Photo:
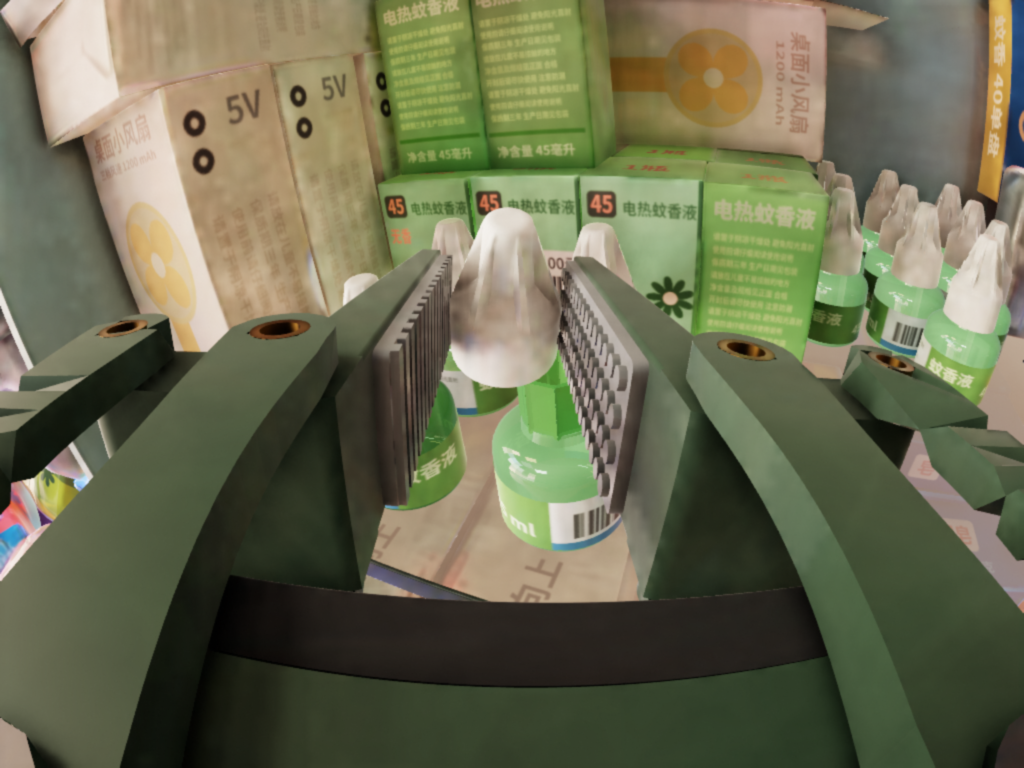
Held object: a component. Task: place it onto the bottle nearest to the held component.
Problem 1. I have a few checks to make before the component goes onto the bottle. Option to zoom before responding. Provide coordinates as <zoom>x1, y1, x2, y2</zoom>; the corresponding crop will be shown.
<zoom>390, 180, 710, 500</zoom>
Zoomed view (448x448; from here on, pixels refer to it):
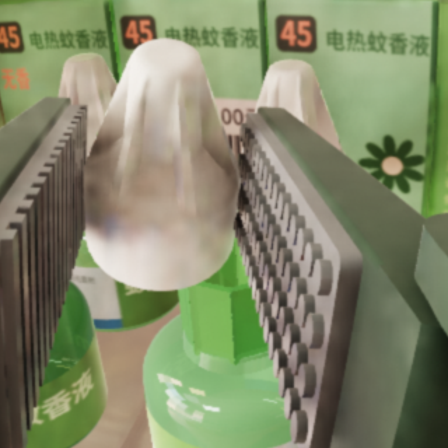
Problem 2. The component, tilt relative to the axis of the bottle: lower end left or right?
Left
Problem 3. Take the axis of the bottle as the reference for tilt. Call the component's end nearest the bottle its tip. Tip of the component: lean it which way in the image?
Right
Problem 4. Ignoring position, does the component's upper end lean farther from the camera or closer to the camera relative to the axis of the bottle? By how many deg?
19.7° closer
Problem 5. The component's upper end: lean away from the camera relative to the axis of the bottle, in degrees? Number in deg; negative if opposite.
-19.7
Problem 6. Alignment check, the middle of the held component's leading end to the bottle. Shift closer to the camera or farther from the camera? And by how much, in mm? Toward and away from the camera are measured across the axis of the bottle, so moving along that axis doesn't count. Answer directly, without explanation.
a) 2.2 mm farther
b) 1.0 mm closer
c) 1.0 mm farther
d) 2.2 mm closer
b
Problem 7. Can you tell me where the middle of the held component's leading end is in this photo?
(160, 231)
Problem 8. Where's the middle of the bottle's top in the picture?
(232, 258)
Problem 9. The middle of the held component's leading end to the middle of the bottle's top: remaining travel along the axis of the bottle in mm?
6.6 mm
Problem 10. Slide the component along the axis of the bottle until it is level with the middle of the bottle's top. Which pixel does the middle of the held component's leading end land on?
(163, 262)
